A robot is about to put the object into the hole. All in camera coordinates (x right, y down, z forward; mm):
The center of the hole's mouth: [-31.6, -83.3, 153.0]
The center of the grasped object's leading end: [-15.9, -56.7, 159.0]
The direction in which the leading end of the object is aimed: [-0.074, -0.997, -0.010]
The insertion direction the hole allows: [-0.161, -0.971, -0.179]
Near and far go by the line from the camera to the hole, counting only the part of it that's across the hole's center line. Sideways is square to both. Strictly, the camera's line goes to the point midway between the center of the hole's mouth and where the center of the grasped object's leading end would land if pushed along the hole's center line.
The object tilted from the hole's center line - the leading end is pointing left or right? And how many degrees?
Right, 6°
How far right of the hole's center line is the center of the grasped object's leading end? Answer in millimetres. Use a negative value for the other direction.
11.2
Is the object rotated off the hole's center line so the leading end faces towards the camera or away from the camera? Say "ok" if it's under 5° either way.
Away
